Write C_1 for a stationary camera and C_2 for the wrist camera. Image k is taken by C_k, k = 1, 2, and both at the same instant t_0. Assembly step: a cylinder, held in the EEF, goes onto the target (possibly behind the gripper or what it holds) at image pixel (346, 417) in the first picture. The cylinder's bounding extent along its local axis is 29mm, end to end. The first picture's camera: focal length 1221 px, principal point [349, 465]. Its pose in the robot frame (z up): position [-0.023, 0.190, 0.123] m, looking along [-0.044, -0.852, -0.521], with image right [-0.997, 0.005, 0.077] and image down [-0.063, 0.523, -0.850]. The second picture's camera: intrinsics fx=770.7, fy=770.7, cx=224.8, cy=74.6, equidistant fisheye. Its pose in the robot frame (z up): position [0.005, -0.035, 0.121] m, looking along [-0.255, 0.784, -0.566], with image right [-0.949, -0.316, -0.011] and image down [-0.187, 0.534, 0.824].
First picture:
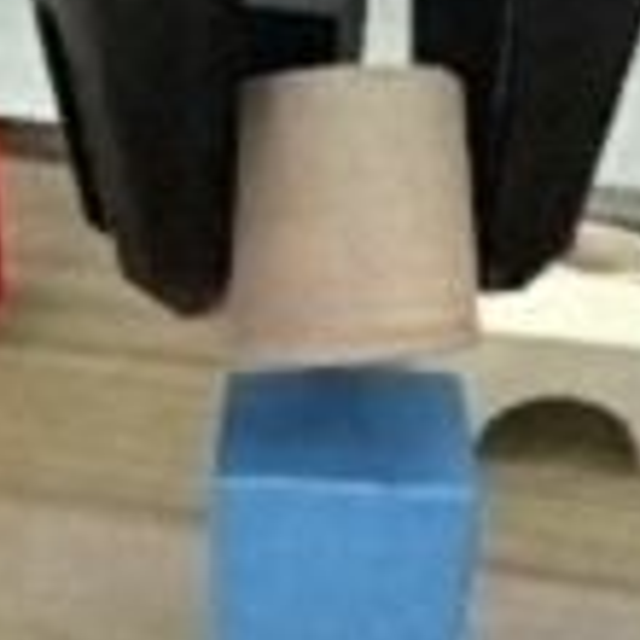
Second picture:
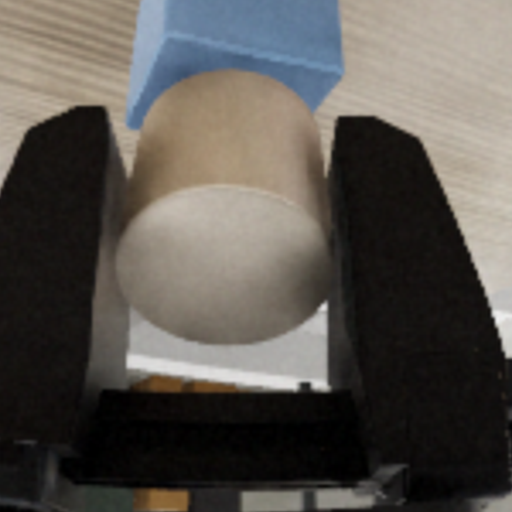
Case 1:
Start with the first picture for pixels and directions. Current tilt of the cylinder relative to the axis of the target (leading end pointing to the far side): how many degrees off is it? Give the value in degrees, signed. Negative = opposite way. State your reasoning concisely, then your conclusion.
If it were straight, the cylinder would be seen about 64° from end-on
It's seen about 88° from end-on
Its tail end leans 88 - 64 = 24° to the far side, so its leading end points to the near side
=> -24
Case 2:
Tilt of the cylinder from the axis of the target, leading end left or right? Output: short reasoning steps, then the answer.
Leading end at [354, 358]
20 mm back along its center line: [338, 179]
If it were straight, that would be at [369, 187]
The difference has a component of 33.2 px left
At about 9.28 px/mm, that's 33.2 / 9.28 = 3.6 mm
Its tail end leans asin(3.6 / 20) = 10° that way, so its leading end points right
=> Right
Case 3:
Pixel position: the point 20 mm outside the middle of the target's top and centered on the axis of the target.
[360, 255]
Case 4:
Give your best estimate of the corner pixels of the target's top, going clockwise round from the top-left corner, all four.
[229, 353], [462, 369], [485, 491], [207, 474]
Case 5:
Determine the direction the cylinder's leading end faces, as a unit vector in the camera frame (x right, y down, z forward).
[0.09, 0.99, 0.12]
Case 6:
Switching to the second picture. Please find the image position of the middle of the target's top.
[228, 106]
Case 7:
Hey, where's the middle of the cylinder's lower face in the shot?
[230, 146]
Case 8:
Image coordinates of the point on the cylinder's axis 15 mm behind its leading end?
[227, 206]
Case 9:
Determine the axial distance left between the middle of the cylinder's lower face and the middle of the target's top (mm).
7.6
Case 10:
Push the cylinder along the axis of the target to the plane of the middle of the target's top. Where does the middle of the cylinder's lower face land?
[230, 106]
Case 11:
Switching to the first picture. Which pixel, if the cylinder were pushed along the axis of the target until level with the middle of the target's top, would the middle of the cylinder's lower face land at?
[349, 417]
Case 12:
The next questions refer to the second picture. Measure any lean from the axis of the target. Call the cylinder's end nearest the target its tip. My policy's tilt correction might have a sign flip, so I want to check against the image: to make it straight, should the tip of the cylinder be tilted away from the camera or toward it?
The tip should be tilted toward the camera.
